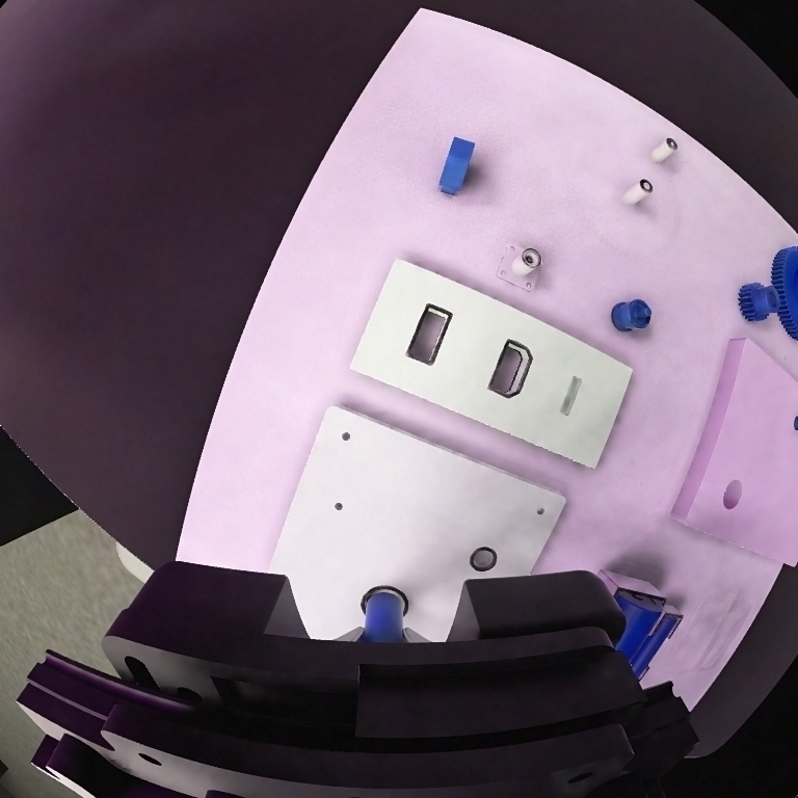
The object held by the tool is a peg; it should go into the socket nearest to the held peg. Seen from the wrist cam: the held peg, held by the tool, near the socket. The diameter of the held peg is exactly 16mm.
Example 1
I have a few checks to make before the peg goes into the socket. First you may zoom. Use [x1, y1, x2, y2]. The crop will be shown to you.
[330, 540, 440, 650]
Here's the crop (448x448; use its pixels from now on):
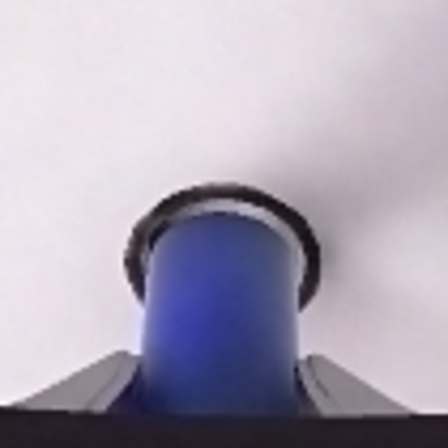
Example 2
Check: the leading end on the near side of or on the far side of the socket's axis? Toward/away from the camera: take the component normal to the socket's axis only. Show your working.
Leading end at x=222, y=268, socket at x=223, y=266
Gap along the axis ≈ 3.7 mm
Pushed straight in, it lands at x=222, y=250
Its miss has a component of 15.4 px to the near side
Scale that way ≈ 7.19 px/mm
Offset = 15.4 / 7.19 = 2.1 mm
Final answer: near side
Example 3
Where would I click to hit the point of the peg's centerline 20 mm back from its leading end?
x=219, y=375
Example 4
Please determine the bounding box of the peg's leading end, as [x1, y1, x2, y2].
[148, 209, 295, 325]
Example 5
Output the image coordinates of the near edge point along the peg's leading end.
x=223, y=209
